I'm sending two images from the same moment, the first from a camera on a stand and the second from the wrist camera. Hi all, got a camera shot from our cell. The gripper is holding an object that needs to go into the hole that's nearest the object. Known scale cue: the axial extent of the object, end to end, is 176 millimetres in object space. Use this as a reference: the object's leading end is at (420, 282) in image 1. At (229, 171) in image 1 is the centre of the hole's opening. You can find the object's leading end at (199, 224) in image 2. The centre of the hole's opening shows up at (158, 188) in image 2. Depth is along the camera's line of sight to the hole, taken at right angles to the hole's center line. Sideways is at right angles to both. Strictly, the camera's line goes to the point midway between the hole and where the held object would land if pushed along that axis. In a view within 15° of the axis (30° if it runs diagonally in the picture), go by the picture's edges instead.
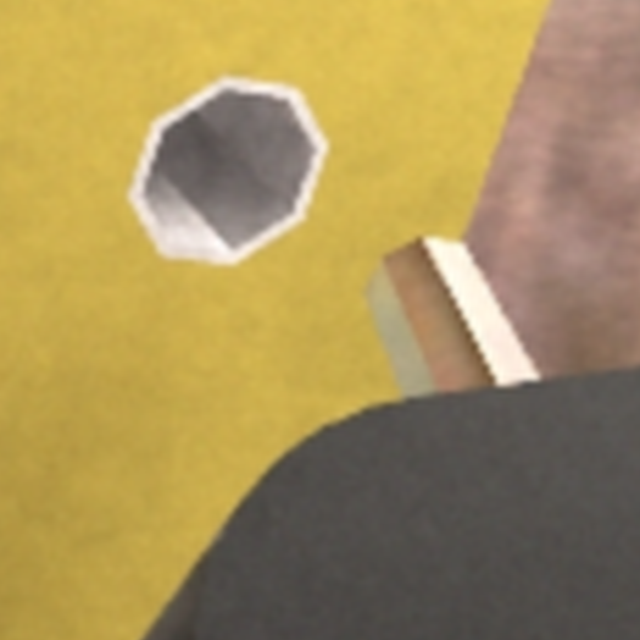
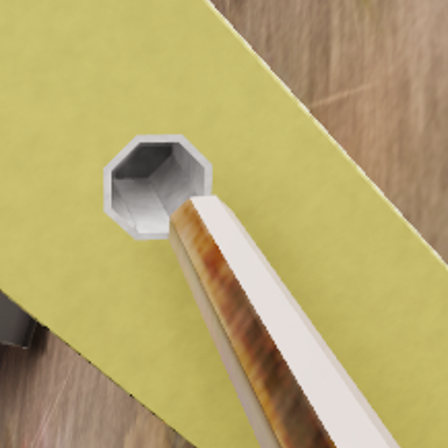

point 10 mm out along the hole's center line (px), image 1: (306, 255)
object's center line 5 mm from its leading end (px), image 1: (449, 344)
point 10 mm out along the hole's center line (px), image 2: (180, 228)
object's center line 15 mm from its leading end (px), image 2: (260, 330)
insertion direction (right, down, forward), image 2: [-0.31, -0.55, 0.78]
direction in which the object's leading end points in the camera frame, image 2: [-0.39, -0.69, 0.61]
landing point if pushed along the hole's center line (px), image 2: (159, 154)
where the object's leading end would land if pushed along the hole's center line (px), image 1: (282, 137)
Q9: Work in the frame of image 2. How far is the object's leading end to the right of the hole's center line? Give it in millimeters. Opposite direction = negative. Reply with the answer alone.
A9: +1.7
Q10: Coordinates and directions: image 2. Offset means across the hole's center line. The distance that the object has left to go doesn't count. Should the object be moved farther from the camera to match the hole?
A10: Yes
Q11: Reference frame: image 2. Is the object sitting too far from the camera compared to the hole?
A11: No
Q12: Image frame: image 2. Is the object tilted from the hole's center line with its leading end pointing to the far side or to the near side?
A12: near side
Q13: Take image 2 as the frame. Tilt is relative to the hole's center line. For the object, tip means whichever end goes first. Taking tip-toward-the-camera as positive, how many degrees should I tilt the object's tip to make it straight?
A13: -13 degrees
